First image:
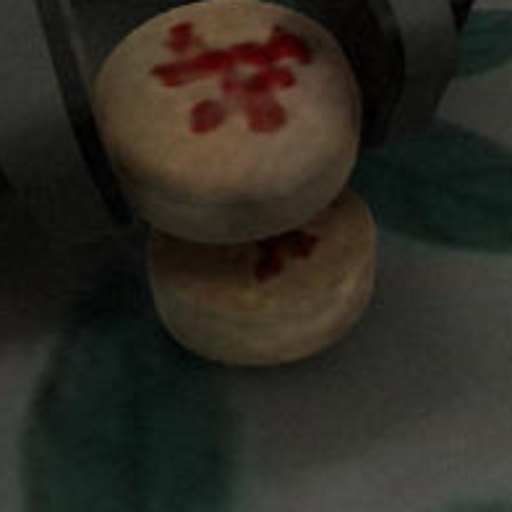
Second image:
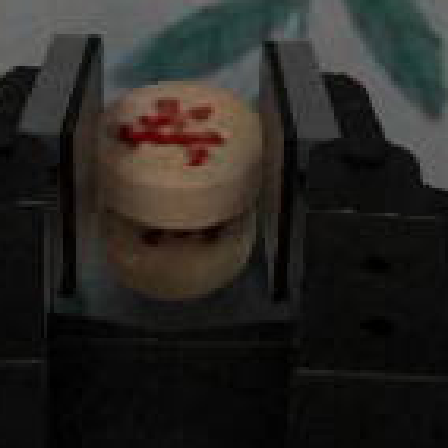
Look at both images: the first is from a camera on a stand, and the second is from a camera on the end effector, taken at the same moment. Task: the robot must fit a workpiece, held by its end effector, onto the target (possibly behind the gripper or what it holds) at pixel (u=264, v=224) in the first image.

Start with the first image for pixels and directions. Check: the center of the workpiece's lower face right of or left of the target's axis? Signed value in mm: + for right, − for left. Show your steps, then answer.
Lower end at x=237, y=143, target at x=264, y=224
Gap along the axis ≈ 10.0 mm
Pushed straight on, it lands at x=243, y=216
Its miss has a component of 20.6 px left
Scale that way ≈ 9.3 px/mm
Offset = 20.6 / 9.3 = 2.2 mm
So: -2.2

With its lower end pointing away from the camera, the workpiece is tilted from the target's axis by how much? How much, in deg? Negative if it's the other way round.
+17

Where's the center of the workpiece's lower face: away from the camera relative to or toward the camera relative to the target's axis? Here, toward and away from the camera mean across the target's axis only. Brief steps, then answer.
The first image: lower end at x=237, y=143, target at x=264, y=224
The second image: lower end at x=178, y=178, target at x=173, y=204
Let g be the gap along the axis, d the offset away from the first image's camera, and s the offset to the right in the first image
s ≈ -2.2 mm
In the first image it looks 8.5 mm out along the axis: 0.74 g + 0.67 d + 0.01 s = 8.5
In the second image it looks 3.6 mm out along the axis: 0.56 g - 0.77 d + 0.32 s = 3.6
Solving: g = 10.0 mm, d = 1.7 mm
So: Away
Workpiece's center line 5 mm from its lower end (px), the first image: x=233, y=113
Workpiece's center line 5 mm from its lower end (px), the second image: x=179, y=151
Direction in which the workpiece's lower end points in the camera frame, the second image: [0.01, 0.83, 0.56]
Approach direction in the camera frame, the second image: [0.12, 0.63, 0.76]
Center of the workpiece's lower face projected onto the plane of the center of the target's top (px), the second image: x=184, y=215
